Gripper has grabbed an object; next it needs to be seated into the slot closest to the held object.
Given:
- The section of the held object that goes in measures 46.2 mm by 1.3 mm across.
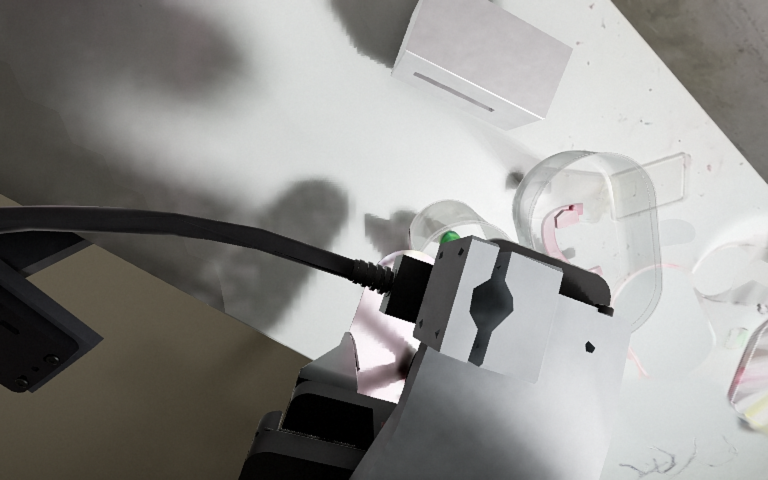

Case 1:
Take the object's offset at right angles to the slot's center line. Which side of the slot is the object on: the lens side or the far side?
the lens side
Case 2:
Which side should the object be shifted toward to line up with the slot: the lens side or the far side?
the far side
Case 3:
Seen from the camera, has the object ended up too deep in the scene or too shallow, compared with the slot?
Too shallow
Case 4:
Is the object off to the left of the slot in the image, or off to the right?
It's off to the right.
